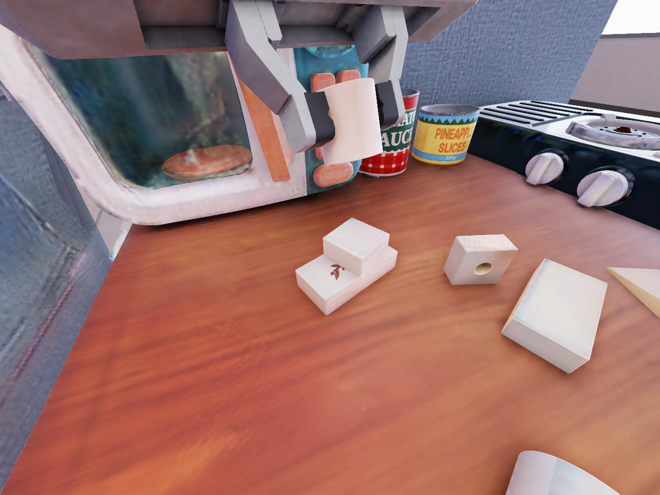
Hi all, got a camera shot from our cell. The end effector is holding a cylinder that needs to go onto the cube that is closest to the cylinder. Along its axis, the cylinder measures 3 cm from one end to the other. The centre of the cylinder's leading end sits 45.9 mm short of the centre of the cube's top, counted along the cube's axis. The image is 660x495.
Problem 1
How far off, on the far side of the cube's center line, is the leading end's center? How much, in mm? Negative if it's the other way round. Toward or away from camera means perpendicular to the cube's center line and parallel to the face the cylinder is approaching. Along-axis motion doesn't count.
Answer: +3.3
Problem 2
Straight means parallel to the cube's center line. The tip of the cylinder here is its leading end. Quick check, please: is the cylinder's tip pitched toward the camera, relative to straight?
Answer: Yes
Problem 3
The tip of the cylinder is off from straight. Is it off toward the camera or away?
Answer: toward
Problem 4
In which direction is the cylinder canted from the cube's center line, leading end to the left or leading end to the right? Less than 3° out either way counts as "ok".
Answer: Right
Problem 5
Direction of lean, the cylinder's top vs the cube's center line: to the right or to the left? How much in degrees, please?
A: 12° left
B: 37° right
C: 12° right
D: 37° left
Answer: A
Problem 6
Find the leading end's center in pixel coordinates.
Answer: (353, 158)
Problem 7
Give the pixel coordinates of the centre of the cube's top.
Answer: (356, 235)
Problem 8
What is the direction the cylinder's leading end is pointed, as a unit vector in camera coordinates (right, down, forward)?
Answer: [0.22, 0.89, 0.40]
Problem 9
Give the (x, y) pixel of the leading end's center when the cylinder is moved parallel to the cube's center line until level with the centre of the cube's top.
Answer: (350, 232)
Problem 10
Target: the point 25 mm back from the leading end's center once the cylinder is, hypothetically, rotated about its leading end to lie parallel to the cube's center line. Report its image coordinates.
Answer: (355, 99)
